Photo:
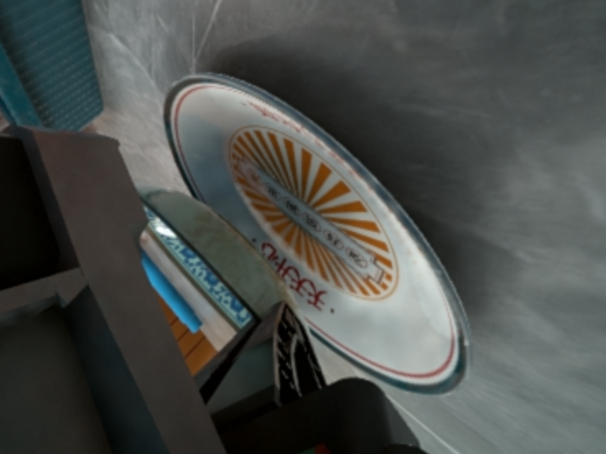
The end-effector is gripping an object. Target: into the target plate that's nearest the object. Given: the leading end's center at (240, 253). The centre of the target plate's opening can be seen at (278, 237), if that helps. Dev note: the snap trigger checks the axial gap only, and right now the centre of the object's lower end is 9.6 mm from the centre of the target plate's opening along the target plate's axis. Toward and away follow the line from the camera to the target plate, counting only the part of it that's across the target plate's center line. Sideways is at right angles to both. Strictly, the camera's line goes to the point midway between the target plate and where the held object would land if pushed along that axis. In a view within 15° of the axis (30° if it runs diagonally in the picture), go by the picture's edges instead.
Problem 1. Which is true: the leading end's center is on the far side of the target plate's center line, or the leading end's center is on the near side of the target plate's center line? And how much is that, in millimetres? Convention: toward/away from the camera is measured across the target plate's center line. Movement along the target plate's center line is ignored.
Unclear from this view: probably between 26.0 mm to the far side and 36.0 mm to the far side. A closer look or another angle would help.
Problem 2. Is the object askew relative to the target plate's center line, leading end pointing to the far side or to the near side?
near side
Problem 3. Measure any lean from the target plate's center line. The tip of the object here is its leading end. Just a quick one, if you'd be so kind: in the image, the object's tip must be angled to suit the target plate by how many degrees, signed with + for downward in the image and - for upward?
+3.2°
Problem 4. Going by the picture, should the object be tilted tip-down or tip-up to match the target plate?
tip-down
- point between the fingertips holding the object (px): (281, 318)
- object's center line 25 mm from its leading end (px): (207, 289)
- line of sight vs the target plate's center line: 70.0°
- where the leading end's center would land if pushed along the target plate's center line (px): (253, 240)
